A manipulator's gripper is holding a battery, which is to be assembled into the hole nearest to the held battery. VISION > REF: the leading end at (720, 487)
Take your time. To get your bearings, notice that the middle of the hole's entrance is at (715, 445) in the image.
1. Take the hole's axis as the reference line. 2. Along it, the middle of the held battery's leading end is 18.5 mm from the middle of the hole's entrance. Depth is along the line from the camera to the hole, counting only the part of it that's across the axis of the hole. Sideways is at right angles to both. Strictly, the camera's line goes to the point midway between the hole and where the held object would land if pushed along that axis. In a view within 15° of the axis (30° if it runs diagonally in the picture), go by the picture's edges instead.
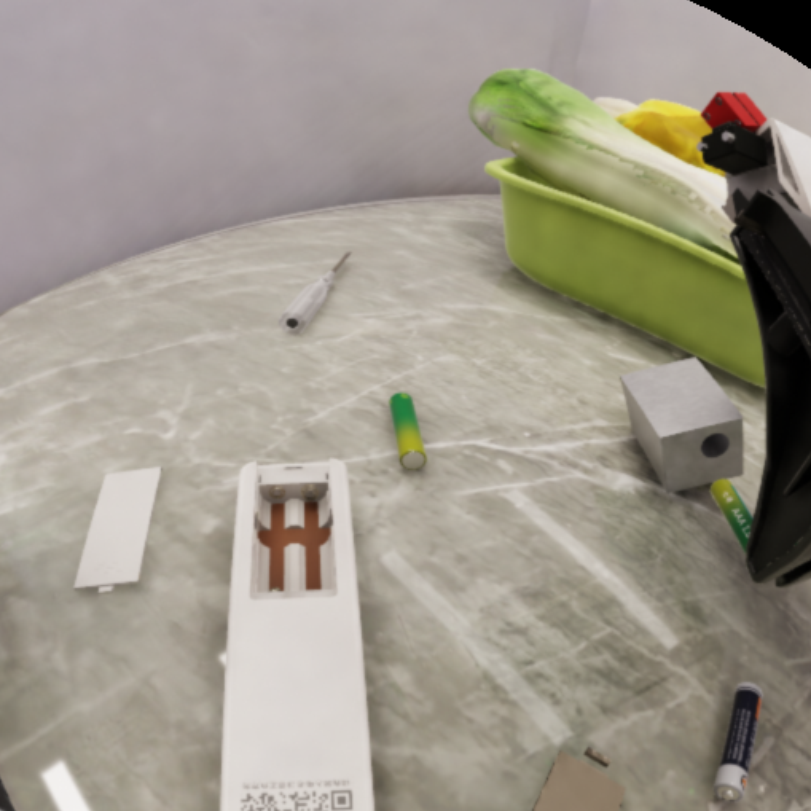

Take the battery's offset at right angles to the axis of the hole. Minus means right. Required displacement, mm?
-7.7 mm

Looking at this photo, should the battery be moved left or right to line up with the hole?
It should be moved right.

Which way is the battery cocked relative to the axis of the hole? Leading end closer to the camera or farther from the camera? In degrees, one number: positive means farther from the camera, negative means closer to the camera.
0.1

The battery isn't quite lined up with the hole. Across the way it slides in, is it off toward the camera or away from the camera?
away

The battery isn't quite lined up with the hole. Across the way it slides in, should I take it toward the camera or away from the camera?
toward

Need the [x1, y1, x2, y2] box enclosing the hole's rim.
[700, 433, 729, 457]

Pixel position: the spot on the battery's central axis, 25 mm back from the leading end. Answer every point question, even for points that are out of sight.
(747, 532)

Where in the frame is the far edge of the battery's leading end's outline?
(724, 494)

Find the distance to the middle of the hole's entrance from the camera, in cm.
27.0 cm

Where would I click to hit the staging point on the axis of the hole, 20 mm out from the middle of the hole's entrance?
(735, 478)

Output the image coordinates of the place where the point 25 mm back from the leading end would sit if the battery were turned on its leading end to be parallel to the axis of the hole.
(745, 533)

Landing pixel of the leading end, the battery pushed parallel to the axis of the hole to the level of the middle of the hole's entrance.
(702, 457)

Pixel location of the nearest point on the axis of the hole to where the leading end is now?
(734, 475)
